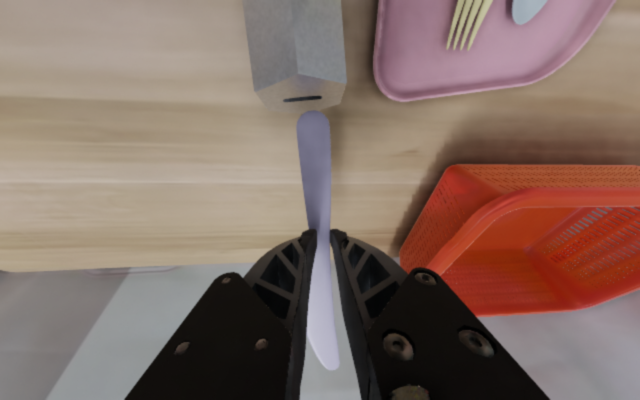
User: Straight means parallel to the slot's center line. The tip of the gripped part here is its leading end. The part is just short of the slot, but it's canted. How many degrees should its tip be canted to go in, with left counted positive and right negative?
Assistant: +3°
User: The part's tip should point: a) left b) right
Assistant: a
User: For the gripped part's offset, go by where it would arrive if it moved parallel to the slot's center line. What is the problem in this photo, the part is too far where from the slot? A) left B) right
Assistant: B
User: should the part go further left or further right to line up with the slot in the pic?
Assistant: further left
